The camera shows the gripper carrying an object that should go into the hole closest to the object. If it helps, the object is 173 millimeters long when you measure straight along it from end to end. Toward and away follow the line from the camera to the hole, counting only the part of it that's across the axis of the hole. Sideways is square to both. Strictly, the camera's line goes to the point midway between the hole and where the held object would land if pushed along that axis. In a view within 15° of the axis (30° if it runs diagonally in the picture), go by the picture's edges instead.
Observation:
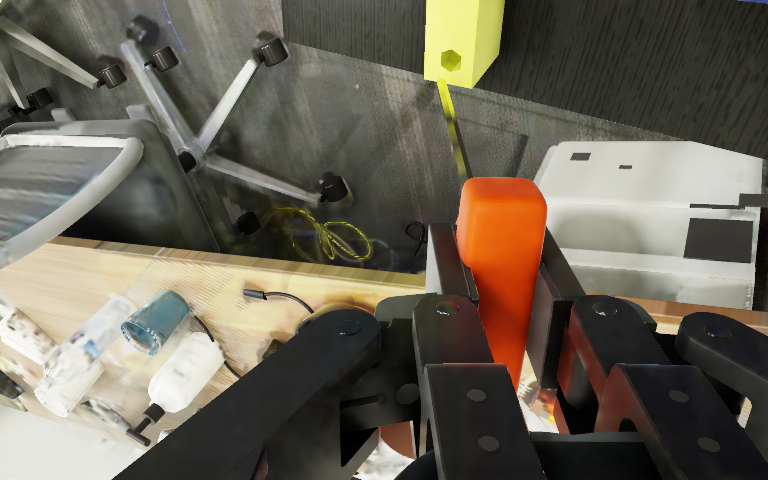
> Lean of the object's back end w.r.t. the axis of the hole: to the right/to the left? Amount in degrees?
Right, 15 degrees
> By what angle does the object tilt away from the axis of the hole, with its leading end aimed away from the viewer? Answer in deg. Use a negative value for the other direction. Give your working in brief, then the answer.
Leading end at [440, 82]
50 mm back along its center line: [450, 125]
If it were straight, that would be at [393, 136]
The difference has a component of 37.4 px toward the viewer
At about 2.12 px/mm, that's 37.4 / 2.12 = 17.6 mm
Its back end leans asin(17.6 / 50) = 21° that way, so its leading end points away from the viewer
Answer: 21
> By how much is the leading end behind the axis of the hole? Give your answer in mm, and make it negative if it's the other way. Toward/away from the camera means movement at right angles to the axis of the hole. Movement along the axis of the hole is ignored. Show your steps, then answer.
Leading end at [440, 82], hole at [450, 60]
Gap along the axis ≈ 5.9 mm
Pushed straight in, it lands at [445, 77]
Its miss has a component of 15.5 px away from the viewer
Scale that way ≈ 1.99 px/mm
Offset = 15.5 / 1.99 = 7.8 mm
Answer: 7.8
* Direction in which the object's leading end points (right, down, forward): [0.00, -0.53, 0.85]
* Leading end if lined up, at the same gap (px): [446, 66]
